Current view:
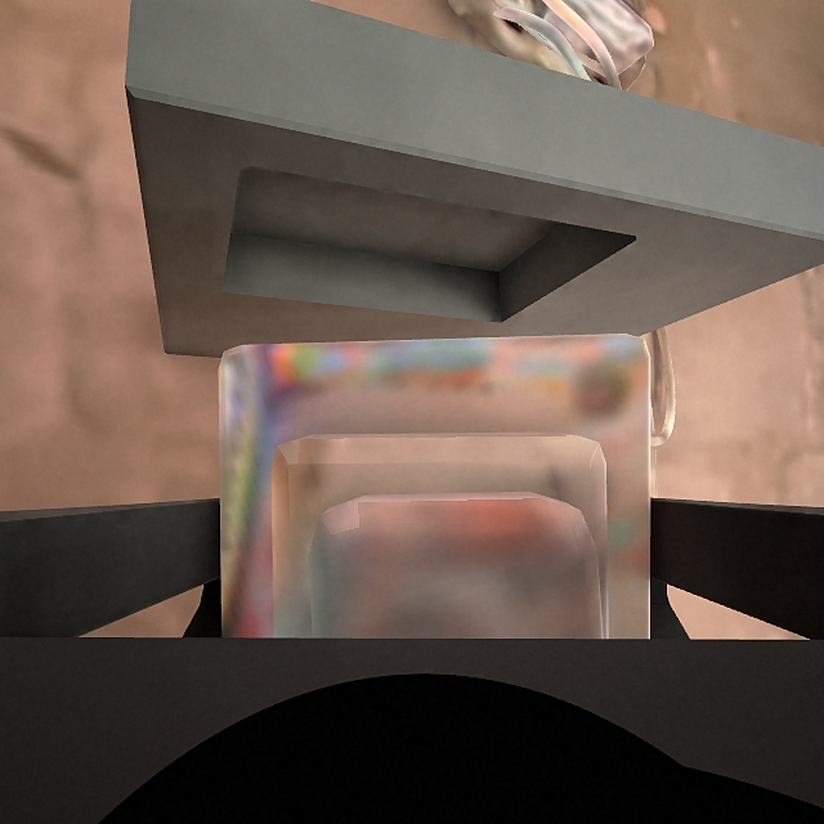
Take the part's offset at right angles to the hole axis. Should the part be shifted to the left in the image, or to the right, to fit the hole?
It should be shifted to the left.

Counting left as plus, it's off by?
-3 mm

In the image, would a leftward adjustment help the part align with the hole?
Yes

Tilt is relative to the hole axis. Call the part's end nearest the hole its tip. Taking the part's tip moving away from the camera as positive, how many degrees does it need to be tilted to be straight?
10°

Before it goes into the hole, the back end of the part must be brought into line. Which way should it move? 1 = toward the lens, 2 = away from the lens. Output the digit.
1

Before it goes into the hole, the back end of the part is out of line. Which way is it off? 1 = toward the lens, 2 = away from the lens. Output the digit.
2
